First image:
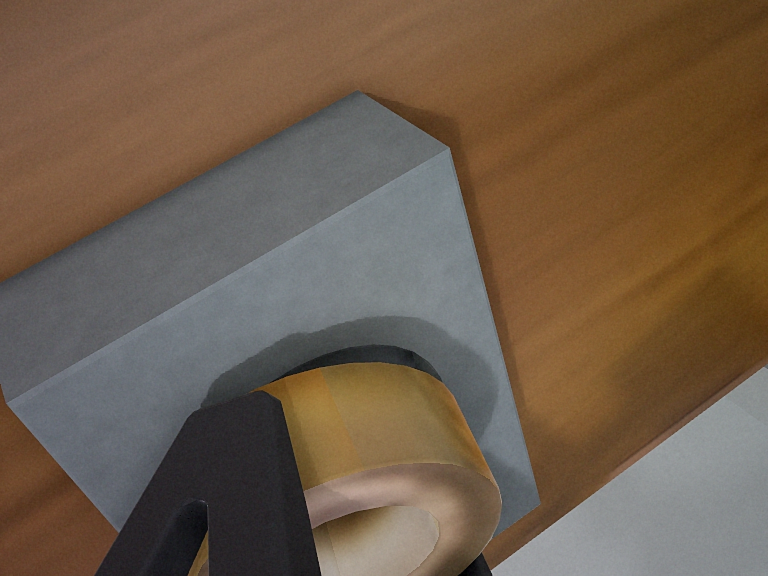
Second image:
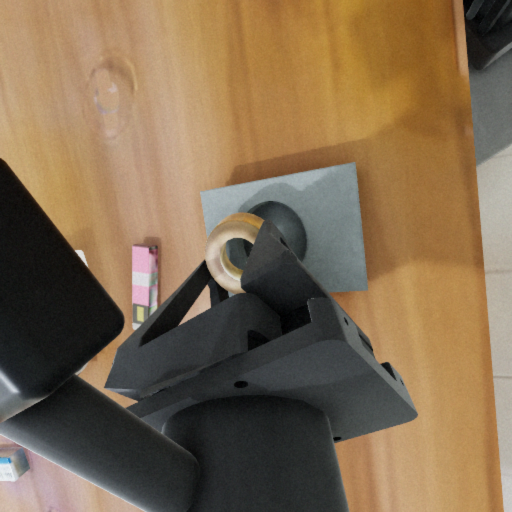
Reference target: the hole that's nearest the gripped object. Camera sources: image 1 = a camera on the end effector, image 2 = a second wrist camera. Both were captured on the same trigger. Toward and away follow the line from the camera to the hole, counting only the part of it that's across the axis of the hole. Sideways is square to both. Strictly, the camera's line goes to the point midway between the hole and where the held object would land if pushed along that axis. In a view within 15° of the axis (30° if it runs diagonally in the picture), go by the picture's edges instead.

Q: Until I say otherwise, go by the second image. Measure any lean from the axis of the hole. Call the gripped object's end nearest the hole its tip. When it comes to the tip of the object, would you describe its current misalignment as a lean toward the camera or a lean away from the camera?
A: Away
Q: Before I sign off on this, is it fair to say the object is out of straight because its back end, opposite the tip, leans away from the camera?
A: No
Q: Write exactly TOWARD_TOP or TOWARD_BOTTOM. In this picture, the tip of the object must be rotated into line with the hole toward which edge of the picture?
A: TOWARD_BOTTOM
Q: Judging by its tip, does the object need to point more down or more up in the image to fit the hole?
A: down
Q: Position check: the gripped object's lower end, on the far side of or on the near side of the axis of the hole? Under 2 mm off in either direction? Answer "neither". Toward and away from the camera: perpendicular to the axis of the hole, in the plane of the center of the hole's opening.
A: far side
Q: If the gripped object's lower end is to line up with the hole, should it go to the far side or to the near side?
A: near side
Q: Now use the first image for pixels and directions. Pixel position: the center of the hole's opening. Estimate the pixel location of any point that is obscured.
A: [327, 457]
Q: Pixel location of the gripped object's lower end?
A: [316, 458]
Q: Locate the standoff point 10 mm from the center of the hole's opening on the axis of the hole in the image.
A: [354, 494]
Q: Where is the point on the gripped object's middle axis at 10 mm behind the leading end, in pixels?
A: [332, 513]
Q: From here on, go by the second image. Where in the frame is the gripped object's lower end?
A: [244, 250]
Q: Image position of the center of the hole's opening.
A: [270, 241]
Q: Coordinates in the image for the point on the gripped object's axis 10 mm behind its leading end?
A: [241, 256]
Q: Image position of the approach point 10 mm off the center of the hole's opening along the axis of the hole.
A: [265, 243]
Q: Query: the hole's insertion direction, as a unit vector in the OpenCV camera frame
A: [0.32, -0.14, 0.93]
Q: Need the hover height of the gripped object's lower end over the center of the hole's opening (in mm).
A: 10.7
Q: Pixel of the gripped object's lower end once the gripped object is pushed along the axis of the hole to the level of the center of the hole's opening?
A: [250, 248]
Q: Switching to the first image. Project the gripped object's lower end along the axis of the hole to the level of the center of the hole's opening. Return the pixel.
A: [288, 418]
